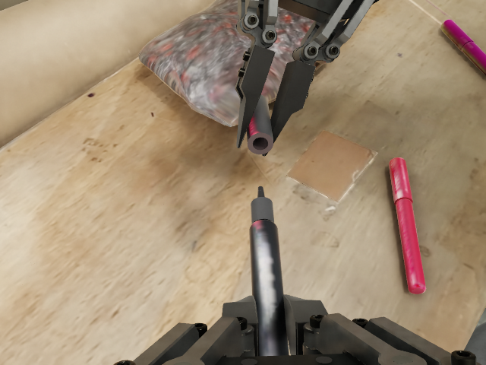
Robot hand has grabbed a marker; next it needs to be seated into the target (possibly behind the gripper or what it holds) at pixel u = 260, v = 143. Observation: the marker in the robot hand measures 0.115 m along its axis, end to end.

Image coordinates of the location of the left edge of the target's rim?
[252, 144]
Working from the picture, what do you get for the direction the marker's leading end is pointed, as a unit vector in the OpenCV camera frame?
[-0.02, -0.71, 0.71]
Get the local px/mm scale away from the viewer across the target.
1.4
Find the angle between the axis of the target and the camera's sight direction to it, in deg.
34.2
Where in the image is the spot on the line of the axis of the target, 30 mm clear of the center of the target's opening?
[263, 175]
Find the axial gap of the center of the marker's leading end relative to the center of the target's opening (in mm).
31.8
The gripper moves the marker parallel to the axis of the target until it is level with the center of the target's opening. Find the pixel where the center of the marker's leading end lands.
[257, 153]
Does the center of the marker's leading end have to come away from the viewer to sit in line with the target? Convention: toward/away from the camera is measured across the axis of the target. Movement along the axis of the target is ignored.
no
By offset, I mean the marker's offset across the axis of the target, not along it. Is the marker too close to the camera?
No.
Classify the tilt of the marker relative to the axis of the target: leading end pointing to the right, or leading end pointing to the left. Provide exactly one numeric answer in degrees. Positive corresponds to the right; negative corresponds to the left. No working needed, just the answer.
1.0
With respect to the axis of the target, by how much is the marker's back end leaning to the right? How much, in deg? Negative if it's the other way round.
-1.0
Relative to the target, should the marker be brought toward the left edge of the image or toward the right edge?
It should be brought toward the right edge.
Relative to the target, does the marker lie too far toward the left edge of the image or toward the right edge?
It lies too far toward the left edge.
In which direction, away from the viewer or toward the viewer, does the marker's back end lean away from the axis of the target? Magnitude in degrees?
6.7 degrees away
